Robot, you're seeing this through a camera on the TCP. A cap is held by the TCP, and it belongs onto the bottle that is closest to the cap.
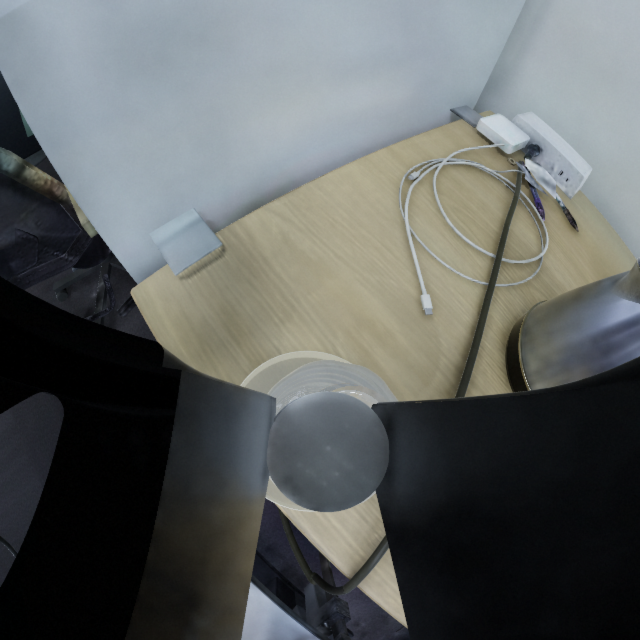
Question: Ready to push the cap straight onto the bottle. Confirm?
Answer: Not yet. Move the cap 9.5 mm right and 5.3 mm up in the image. Then slide it straight on.
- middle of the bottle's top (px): [355, 429]
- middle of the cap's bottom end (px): [323, 450]
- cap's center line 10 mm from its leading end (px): [328, 452]
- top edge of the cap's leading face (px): [323, 393]
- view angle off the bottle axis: 12°
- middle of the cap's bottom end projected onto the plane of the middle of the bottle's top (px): [320, 449]
